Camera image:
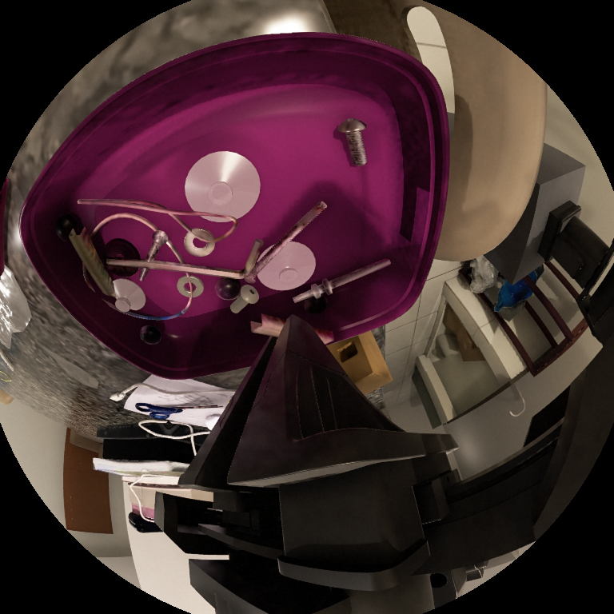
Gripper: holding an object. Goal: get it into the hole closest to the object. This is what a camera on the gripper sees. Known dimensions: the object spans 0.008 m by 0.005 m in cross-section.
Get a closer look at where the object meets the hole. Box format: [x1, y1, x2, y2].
[290, 310, 390, 410]
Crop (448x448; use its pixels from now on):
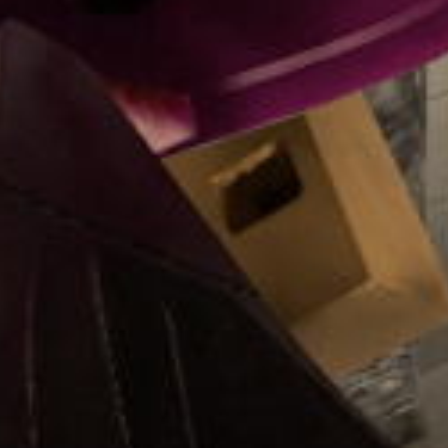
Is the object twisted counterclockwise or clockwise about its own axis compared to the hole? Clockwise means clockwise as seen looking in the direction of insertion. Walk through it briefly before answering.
Across its leading end, its midline runs from (163, 108) to (172, 147)
Matched to the hole, that would run from (160, 110) to (175, 145)
So it's rolled about 11° clockwise
Final answer: Clockwise
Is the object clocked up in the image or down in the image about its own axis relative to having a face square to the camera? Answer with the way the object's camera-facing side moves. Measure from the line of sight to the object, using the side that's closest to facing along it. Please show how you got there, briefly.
Across its leading end, its midline runs from (163, 108) to (172, 147)
Square to the camera, that would run from (172, 107) to (163, 148)
So it's rolled about 30° up in the image
Final answer: Up
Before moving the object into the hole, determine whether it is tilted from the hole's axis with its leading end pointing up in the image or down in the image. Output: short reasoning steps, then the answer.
Leading end at (168, 127)
10 mm back along its center line: (113, 116)
If it were straight, that would be at (115, 101)
The difference has a component of 14.5 px down in the image
At about 8.88 px/mm, that's 14.5 / 8.88 = 1.6 mm
Its back end leans asin(1.6 / 10) = 9° that way, so its leading end points up in the image
Final answer: Up
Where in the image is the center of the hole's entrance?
(256, 186)
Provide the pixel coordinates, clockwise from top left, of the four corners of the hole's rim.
(210, 180), (282, 134), (305, 193), (230, 238)
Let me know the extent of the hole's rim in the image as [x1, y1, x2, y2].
[210, 134, 305, 238]
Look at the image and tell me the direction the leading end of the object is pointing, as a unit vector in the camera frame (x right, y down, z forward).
[0.68, 0.23, 0.70]
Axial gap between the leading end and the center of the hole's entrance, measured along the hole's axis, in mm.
21.8 mm
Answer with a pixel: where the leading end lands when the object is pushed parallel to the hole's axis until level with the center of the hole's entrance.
(262, 174)
